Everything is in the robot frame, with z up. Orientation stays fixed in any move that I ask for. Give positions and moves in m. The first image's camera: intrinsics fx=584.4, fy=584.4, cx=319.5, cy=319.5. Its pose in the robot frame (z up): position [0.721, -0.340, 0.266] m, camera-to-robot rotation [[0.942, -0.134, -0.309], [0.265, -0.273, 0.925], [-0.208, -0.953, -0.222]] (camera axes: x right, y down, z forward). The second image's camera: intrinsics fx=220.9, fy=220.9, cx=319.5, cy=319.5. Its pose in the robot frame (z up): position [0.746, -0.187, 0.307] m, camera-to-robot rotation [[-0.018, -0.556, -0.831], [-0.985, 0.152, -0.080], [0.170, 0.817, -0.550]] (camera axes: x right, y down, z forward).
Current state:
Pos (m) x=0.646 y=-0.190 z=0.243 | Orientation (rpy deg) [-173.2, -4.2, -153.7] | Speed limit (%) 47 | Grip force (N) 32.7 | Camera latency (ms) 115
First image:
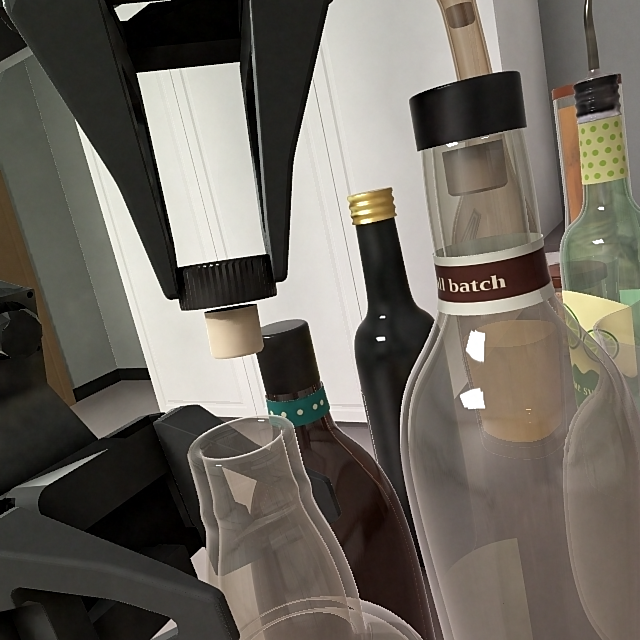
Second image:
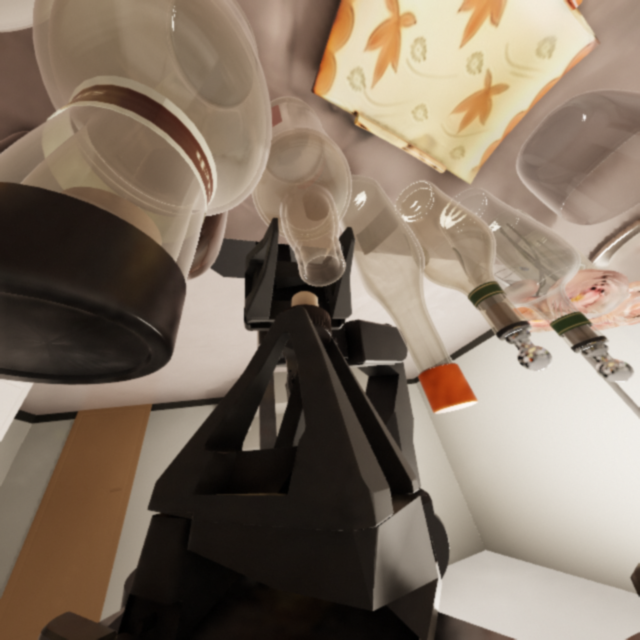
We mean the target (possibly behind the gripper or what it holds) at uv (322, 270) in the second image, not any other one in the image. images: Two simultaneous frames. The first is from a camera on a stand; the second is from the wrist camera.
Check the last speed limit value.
47%
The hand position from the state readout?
x=0.646 y=-0.190 z=0.243
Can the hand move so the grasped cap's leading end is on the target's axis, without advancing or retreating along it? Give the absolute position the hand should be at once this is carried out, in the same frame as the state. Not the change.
x=0.648 y=-0.204 z=0.243
